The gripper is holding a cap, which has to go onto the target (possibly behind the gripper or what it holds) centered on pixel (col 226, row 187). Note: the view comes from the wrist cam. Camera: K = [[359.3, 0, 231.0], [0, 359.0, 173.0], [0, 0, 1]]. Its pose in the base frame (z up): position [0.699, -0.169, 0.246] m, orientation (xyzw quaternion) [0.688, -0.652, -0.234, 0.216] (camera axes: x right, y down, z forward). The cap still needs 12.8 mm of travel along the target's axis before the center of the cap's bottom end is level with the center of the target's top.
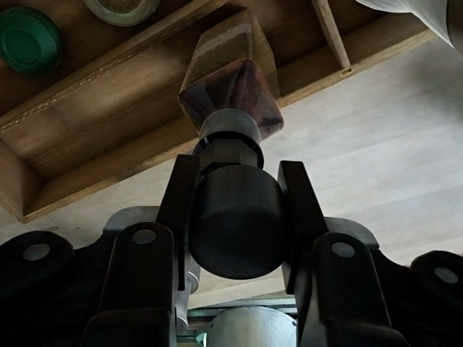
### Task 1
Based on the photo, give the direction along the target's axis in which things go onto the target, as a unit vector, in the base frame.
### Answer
[0.00, 0.00, -1.00]
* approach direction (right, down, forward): [0.04, -0.60, 0.80]
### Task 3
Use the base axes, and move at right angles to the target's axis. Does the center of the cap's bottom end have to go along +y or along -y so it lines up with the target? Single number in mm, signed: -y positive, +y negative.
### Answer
-4
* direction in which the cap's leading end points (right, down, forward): [0.02, -0.57, 0.82]
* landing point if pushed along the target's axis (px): (239, 175)
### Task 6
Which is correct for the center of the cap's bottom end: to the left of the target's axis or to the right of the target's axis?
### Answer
right
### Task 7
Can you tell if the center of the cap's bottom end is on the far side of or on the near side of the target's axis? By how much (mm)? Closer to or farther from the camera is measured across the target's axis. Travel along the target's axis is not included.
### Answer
near side, 5 mm
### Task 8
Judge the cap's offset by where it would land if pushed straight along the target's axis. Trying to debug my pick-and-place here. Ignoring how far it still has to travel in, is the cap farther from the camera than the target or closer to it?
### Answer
Closer
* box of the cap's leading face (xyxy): [194, 164, 283, 234]
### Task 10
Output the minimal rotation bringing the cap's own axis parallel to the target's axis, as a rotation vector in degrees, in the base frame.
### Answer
[-1, -2, 0]
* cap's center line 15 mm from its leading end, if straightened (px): (237, 239)
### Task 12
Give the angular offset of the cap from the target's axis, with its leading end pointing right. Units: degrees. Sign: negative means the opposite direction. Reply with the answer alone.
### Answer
-1
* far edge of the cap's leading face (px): (236, 234)
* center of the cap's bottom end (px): (239, 201)
